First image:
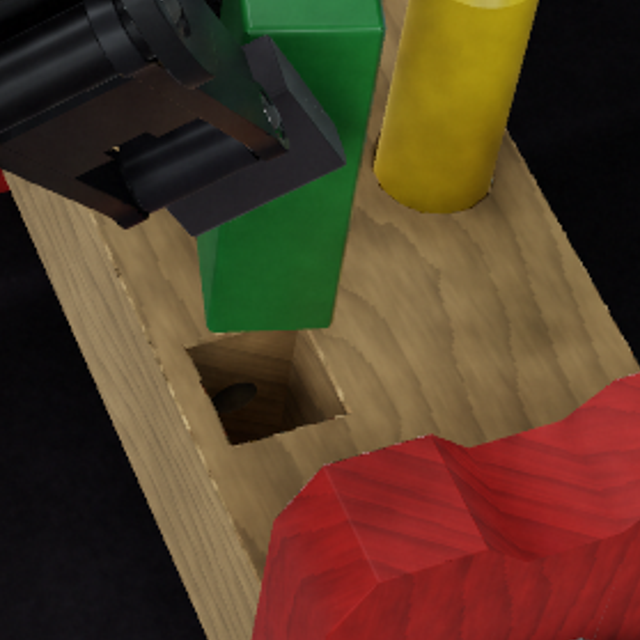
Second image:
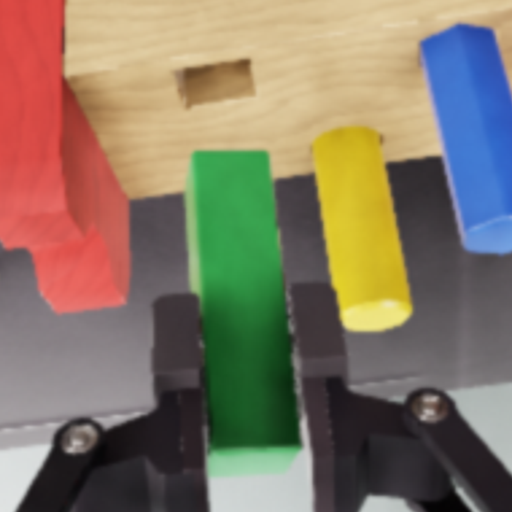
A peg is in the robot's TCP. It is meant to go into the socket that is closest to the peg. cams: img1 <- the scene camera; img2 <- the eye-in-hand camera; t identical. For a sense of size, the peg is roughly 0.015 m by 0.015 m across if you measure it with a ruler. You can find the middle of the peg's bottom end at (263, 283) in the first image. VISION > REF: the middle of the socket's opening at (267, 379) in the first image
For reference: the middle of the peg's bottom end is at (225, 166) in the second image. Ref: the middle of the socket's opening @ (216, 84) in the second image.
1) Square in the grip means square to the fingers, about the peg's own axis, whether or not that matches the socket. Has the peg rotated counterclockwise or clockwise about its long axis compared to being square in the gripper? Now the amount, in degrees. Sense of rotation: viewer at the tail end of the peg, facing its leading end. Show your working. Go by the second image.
Across its leading end, its midline runs from (187, 166) to (264, 166)
Square in the fingers, that would run from (187, 169) to (264, 163)
So it's rolled about 9° clockwise
Final answer: 9 deg clockwise

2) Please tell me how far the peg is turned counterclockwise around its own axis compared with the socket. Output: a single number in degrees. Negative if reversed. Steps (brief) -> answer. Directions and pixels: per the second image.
Across its leading end, its midline runs from (187, 166) to (264, 166)
Matched to the socket, that would run from (187, 172) to (264, 161)
So it's rolled about 16° clockwise
Final answer: -16

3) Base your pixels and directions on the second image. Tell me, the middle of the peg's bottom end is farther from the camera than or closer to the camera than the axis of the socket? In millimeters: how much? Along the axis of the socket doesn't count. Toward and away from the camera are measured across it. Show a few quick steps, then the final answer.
The second image: leading end at (225, 166), socket at (216, 84)
The first image: leading end at (263, 283), socket at (267, 379)
Let g be the gap along the axis, d the offset away from the second image's camera, and s the offset to the right in the second image
s ≈ 0.5 mm
In the second image it looks 15.8 mm out along the axis: 0.85 g + 0.52 d = 15.8
In the first image it looks -2.4 mm across the axis (right is positive): 0.91 d - 0.4 s = -2.4
Solving: g = 20.1 mm, d = -2.4 mm
Final answer: 2.4 mm closer

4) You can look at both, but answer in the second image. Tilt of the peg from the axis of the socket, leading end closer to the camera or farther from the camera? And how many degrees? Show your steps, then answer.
If it were straight, the peg would be seen about 63° from end-on
It's seen about 62° from end-on
Its tail end leans 63 - 62 = 1° closer to the camera, so its leading end points farther from the camera
Final answer: 1 deg farther
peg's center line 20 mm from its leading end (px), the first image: (278, 179)
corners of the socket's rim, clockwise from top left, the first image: (186, 346), (301, 314), (349, 412), (232, 445)
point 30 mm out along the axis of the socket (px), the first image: (292, 232)
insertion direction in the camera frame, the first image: [-0.12, 0.58, 0.80]
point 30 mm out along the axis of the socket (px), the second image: (228, 220)
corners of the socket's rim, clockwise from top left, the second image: (172, 70), (248, 59), (258, 98), (185, 108)
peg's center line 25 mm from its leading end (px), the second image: (237, 291)
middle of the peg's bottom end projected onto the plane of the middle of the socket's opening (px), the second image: (218, 78)
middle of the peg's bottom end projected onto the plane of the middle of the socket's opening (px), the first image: (247, 379)

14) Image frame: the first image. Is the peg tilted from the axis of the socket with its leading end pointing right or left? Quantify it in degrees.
1 deg right
